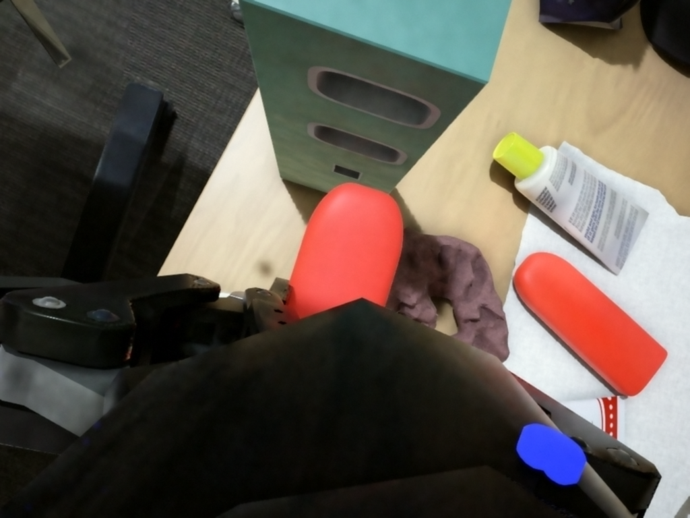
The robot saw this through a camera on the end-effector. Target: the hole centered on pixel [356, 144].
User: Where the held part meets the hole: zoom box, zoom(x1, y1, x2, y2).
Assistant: zoom(210, 0, 500, 290)
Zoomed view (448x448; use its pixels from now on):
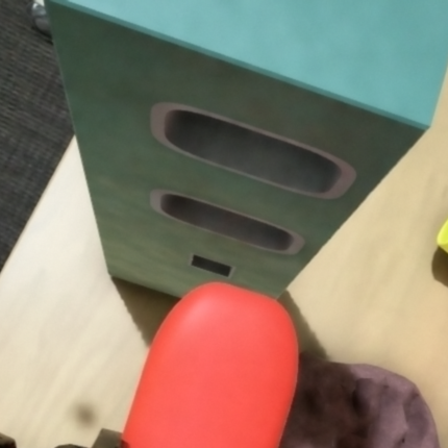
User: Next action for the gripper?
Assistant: Swing the held part's rear end 13° to the near side, pivoting on its leading end. Shift the held part 10 mm left and 14 mm to the far side. Then guide it straight in.
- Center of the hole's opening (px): x=226, y=223
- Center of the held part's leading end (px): x=246, y=290
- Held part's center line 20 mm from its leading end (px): x=223, y=365
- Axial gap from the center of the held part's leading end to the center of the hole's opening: 20 mm
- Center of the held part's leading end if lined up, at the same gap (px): x=205, y=291
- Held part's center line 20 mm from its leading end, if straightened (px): x=223, y=364
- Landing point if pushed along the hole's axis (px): x=268, y=216
